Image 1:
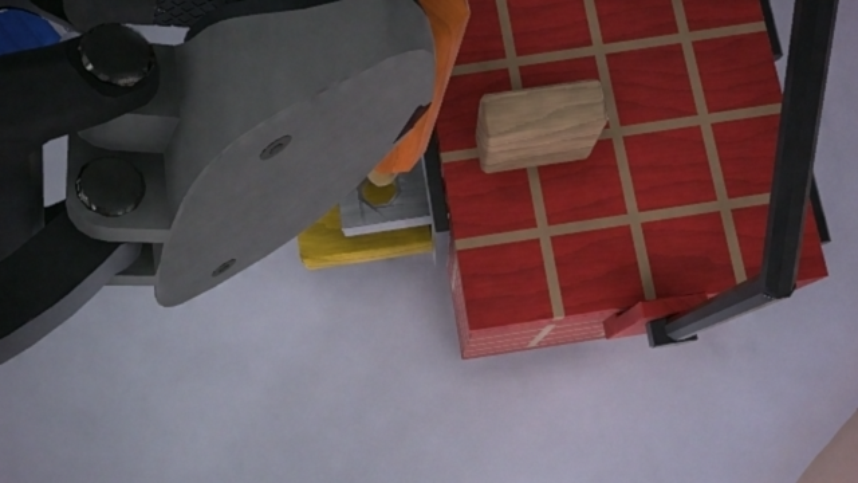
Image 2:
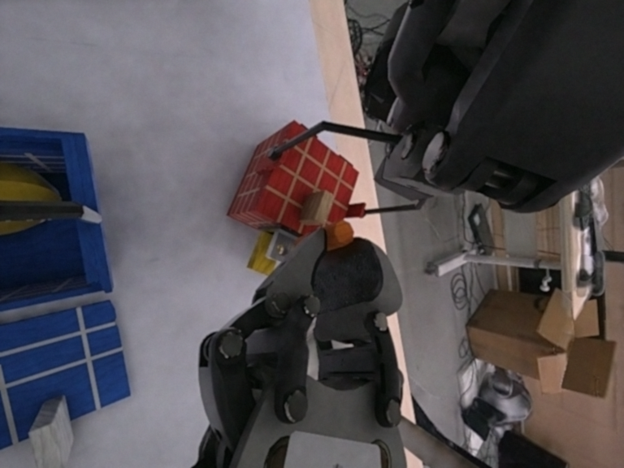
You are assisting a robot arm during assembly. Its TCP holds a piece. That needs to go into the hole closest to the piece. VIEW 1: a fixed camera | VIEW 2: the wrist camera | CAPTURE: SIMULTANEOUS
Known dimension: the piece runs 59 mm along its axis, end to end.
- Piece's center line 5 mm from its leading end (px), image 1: (382, 167)
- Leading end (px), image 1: (379, 179)
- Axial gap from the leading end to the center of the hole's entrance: 11.2 mm
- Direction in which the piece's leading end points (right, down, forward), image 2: [-0.52, 0.22, 0.83]

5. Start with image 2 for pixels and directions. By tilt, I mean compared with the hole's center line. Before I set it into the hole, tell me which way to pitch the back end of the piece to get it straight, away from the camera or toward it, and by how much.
Away from the camera by 5°

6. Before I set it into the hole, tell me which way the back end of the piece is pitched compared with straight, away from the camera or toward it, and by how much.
Toward the camera by 5°
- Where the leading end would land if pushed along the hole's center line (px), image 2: (284, 249)

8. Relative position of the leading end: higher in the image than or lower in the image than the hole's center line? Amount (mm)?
Higher, 0.3 mm

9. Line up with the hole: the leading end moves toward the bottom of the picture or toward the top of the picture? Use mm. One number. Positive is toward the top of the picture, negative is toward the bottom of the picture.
-0.3

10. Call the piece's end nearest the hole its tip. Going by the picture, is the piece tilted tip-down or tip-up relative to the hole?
tip-down

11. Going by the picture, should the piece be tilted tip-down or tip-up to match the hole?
tip-up
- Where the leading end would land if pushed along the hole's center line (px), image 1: (382, 194)
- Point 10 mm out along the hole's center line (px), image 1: (375, 173)
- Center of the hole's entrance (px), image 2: (282, 249)

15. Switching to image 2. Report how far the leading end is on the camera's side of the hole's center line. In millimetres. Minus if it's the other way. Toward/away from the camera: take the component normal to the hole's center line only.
-1.7
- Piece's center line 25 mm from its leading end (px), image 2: (311, 243)
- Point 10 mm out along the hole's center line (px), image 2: (289, 250)
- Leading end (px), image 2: (292, 250)
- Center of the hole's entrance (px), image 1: (378, 187)

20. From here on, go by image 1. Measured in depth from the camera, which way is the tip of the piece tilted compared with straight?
Toward the camera

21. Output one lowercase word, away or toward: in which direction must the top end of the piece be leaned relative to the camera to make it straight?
toward
